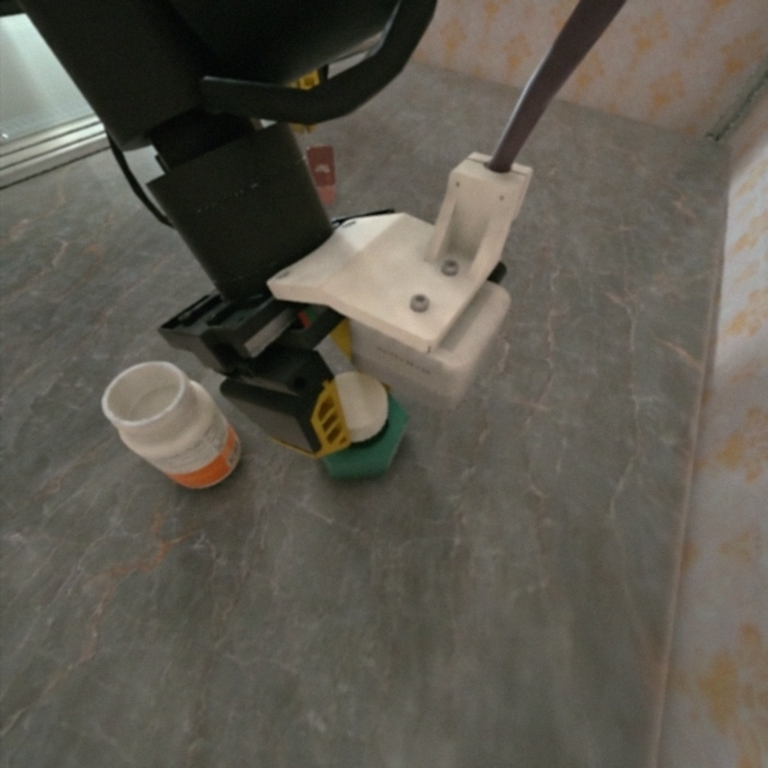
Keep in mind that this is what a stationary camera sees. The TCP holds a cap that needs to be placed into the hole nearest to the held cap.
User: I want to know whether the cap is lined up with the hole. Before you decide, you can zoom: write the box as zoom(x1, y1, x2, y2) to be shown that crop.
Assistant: zoom(300, 340, 450, 490)
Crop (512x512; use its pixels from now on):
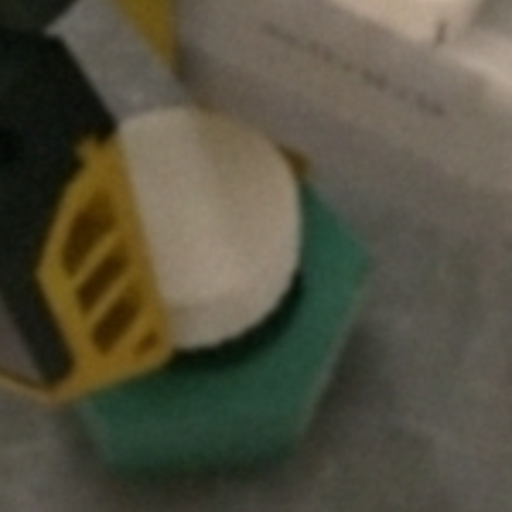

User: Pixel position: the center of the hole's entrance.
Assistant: [193, 267]

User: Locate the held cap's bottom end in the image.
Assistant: [184, 244]

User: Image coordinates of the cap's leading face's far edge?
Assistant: [184, 151]

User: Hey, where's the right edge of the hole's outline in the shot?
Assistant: [306, 265]

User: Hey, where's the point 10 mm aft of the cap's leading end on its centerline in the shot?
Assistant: [180, 215]

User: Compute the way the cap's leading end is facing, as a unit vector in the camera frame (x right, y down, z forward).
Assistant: [0.00, 0.58, 0.82]

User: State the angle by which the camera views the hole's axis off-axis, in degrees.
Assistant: 28

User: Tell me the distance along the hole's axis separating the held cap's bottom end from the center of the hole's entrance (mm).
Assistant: 7

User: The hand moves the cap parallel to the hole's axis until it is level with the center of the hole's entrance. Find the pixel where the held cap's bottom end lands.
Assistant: [185, 262]

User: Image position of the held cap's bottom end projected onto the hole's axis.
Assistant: [193, 249]

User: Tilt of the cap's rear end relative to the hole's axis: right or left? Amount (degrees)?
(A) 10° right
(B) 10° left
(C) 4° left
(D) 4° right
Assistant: C

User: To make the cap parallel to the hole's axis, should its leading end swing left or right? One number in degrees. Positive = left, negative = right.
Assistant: 4

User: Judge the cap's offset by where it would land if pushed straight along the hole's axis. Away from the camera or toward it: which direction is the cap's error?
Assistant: Away from the camera.

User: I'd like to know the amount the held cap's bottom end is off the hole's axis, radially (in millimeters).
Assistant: 2
